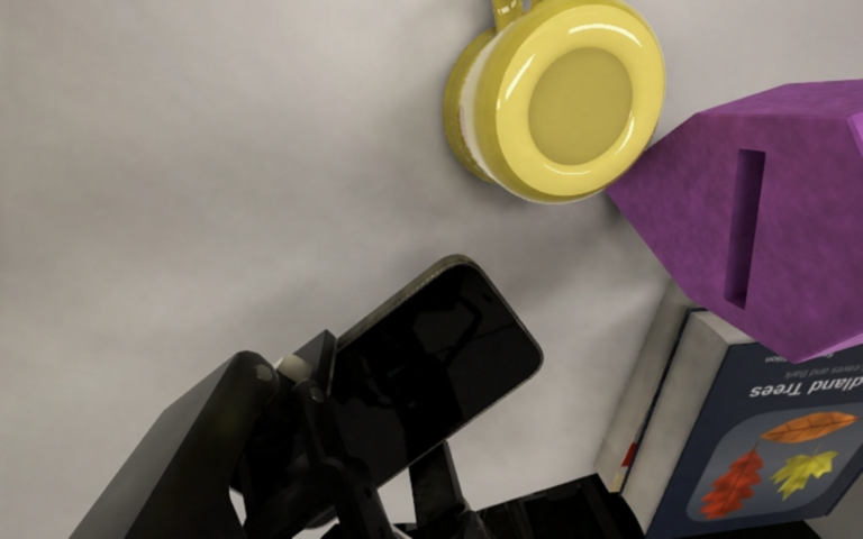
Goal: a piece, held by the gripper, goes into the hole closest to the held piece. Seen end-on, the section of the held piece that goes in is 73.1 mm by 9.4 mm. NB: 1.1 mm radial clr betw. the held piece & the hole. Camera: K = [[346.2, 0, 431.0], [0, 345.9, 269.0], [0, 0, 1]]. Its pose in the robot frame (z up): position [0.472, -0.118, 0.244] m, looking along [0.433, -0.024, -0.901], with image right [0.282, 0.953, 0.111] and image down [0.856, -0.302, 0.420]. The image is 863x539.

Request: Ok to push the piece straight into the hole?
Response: No. Tilt the piece's rear end 19 degrees toward the top of the picture and 7 degrees nearer to the camera, pivoting on its leading end. Shift the piece 4.9 mm further from the camera. Then slide it straight in.
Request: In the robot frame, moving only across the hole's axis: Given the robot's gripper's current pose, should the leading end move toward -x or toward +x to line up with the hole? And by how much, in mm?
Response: +x, 3.3 mm
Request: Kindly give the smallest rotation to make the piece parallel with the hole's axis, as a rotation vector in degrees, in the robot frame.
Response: [6, 0, -20]
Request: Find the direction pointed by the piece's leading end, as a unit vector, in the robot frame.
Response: [-0.33, 0.94, -0.10]
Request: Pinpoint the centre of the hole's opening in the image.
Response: (741, 235)
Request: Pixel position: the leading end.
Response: (510, 306)
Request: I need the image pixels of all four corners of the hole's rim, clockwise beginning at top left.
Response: (738, 148), (766, 151), (744, 310), (723, 298)
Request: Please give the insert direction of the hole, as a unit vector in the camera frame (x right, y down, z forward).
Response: [0.95, -0.30, -0.02]
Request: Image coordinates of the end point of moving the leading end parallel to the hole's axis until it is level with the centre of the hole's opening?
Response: (750, 231)
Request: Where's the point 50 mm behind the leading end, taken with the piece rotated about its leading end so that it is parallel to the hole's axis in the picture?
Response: (401, 340)
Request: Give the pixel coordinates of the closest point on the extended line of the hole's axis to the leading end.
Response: (508, 308)
